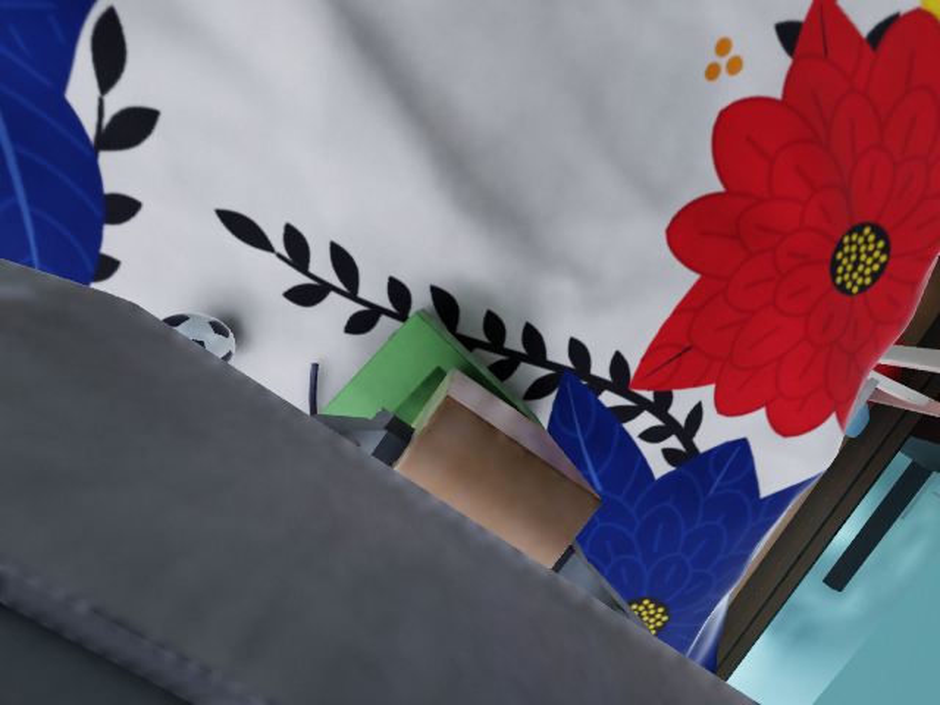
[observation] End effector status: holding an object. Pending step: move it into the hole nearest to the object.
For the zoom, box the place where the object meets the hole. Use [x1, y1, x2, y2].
[250, 210, 670, 630]
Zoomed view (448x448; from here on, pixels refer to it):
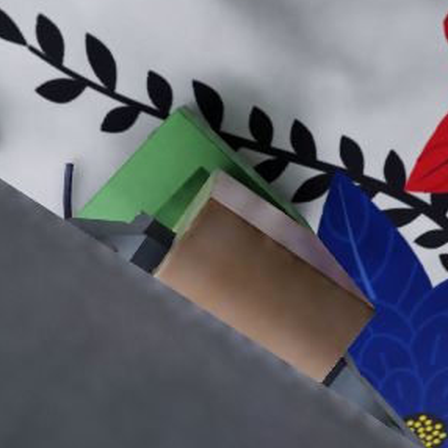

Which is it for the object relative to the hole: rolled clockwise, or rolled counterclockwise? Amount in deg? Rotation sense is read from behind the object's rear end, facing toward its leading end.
counterclockwise, 9°

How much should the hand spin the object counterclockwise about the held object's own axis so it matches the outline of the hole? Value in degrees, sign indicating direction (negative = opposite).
-9

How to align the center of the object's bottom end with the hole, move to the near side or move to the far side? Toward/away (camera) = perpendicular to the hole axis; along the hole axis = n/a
far side

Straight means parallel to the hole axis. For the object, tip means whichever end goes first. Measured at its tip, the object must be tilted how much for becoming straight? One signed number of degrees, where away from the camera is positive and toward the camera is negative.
-5°

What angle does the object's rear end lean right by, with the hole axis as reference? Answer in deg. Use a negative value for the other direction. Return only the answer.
-1
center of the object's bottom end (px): [231, 251]
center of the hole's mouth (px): [203, 252]
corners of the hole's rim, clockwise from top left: [201, 165], [291, 248], [206, 329], [113, 255]
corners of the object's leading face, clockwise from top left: [217, 166], [317, 236], [245, 332], [145, 266]
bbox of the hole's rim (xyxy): [113, 165, 291, 329]
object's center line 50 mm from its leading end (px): [234, 319]
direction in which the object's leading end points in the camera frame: [-0.03, -0.10, 1.00]
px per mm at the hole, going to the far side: 1.8
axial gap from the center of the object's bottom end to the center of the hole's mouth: 7 mm
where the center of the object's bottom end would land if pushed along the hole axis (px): [231, 244]
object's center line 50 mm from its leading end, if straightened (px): [238, 333]
